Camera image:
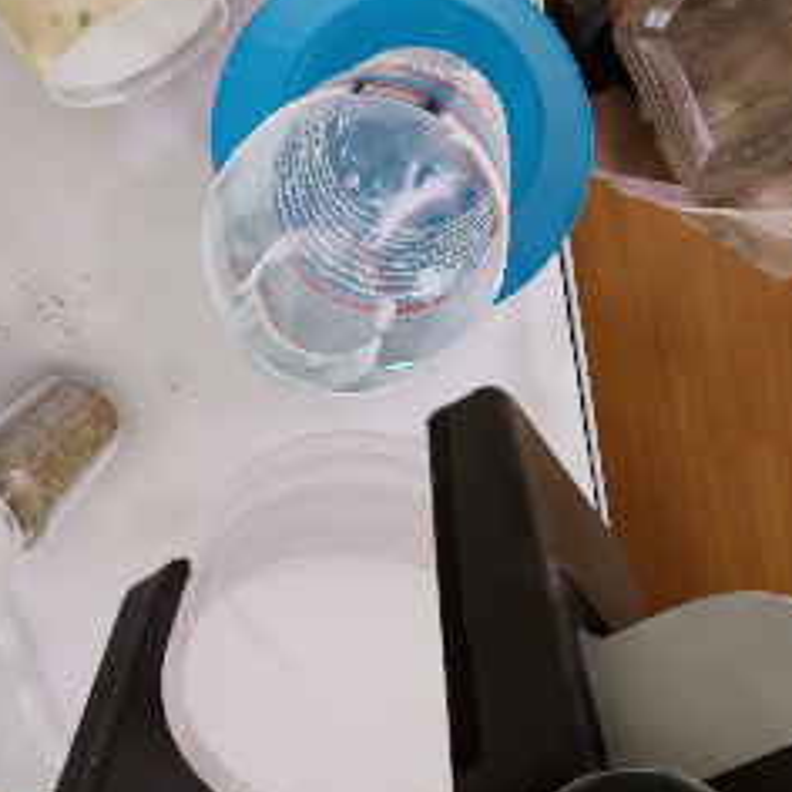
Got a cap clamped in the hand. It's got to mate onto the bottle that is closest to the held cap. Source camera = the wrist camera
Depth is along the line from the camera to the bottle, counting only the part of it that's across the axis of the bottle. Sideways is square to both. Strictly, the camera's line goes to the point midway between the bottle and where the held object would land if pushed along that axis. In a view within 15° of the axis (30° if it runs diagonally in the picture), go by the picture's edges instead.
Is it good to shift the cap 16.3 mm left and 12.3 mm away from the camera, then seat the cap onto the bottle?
Not yet. Tilt the cap's tail end 6° left, pivoting on its leading end. Then make that move, and push it straight on.
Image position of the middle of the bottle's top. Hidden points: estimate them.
[306, 325]
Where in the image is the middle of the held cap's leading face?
[359, 578]
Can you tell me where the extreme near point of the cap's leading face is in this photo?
[424, 441]
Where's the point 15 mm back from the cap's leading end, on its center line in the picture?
[347, 715]
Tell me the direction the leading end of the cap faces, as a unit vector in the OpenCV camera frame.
[0.06, -0.35, 0.93]
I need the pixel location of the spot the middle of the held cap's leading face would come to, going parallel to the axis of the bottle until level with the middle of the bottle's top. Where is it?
[429, 299]
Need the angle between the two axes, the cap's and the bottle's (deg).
6°
